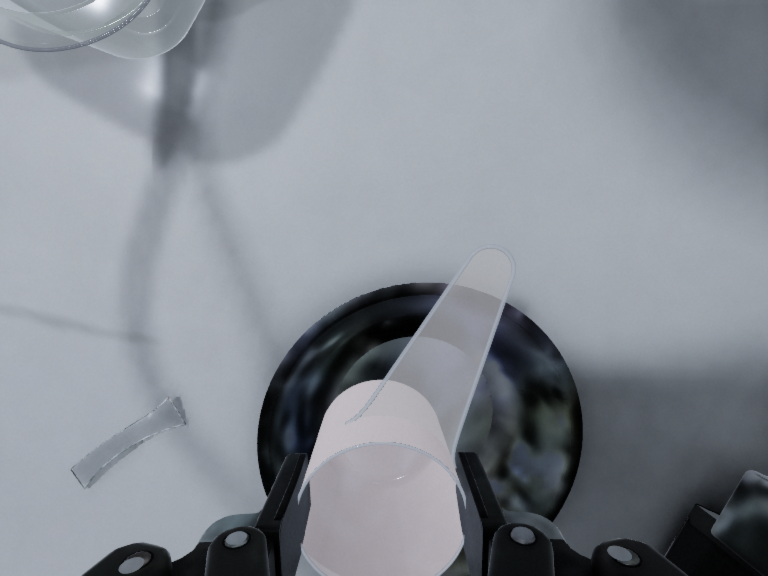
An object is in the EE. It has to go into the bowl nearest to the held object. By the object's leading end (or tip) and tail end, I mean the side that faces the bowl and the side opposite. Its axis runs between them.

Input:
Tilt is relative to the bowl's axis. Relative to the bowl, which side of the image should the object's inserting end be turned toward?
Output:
Left

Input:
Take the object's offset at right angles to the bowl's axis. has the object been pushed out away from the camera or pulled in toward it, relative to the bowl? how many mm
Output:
pulled in toward the camera, 14 mm

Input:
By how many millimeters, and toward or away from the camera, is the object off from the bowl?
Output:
14 mm toward the camera.

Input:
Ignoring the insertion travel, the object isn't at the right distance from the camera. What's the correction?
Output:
Move it farther from the camera.

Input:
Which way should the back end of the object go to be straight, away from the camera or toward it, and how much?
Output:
Toward the camera, 3 degrees.

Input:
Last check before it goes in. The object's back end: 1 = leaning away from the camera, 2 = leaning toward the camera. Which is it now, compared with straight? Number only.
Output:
1

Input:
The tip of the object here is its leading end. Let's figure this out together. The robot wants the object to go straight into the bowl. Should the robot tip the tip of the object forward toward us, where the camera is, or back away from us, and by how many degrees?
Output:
Back away from us, 3 degrees.

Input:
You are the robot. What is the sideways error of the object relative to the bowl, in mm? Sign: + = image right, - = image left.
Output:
-15 mm

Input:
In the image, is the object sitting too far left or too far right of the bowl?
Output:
Left

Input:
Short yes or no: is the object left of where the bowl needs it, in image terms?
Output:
Yes
